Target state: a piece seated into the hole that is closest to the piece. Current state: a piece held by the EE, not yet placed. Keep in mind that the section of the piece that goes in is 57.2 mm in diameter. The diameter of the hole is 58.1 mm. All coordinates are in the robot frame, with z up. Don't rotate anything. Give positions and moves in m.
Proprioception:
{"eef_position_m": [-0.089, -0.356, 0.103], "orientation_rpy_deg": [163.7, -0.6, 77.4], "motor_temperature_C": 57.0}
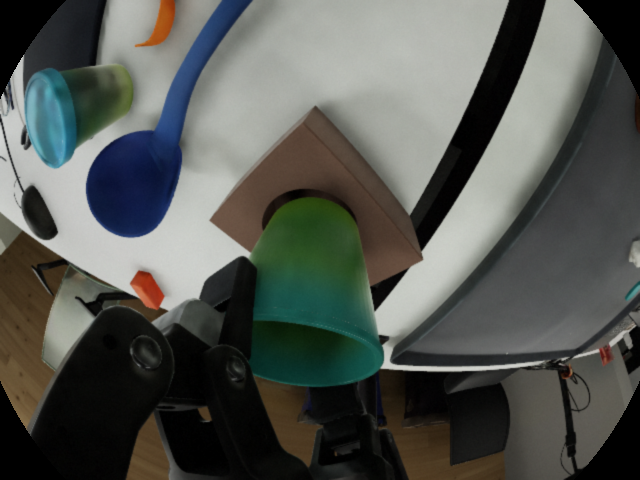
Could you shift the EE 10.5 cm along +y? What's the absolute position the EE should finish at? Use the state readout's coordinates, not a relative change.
[-0.089, -0.251, 0.103]
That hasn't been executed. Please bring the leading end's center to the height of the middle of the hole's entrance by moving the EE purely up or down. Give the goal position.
[-0.089, -0.356, 0.100]
